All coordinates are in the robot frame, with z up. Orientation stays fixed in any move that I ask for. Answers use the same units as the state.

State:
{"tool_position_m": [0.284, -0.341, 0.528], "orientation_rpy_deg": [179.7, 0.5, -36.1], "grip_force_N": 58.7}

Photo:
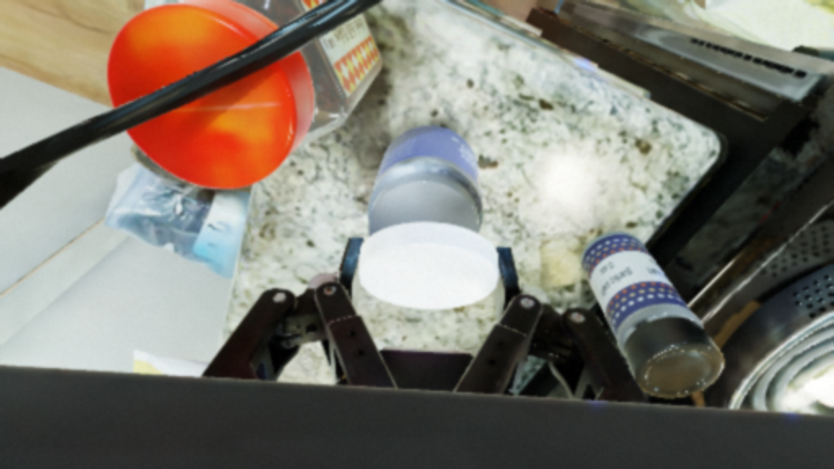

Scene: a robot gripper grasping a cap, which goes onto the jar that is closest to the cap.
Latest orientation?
[179.7, 0.5, -36.1]
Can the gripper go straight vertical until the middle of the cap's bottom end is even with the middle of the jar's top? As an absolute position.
[0.284, -0.341, 0.503]
